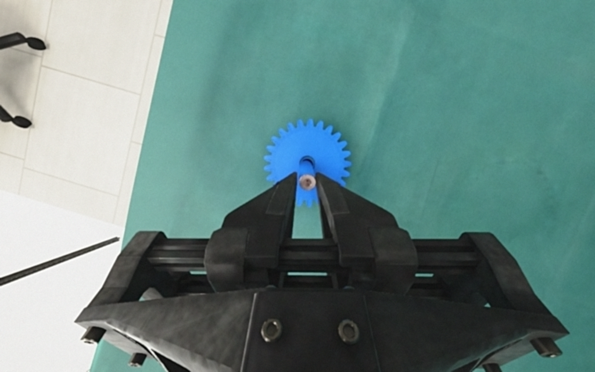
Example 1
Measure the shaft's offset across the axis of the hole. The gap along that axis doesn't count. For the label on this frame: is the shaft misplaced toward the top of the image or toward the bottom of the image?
Bottom
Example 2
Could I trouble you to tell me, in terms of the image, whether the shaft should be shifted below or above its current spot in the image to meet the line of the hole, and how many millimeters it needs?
Above, 3.1 mm
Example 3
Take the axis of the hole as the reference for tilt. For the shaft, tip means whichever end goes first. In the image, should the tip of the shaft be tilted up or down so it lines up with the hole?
down
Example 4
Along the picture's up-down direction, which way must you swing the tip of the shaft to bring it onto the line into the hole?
Downward
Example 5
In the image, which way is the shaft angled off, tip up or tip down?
Tip up
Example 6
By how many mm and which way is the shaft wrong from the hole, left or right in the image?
1.4 mm left
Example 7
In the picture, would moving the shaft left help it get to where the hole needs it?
No
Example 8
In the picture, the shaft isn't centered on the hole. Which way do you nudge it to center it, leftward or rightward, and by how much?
Rightward, 1.4 mm
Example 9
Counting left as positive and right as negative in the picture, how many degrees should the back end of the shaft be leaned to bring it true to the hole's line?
2°
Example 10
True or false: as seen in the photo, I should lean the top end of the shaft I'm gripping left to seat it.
True
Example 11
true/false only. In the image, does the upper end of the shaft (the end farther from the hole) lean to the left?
false
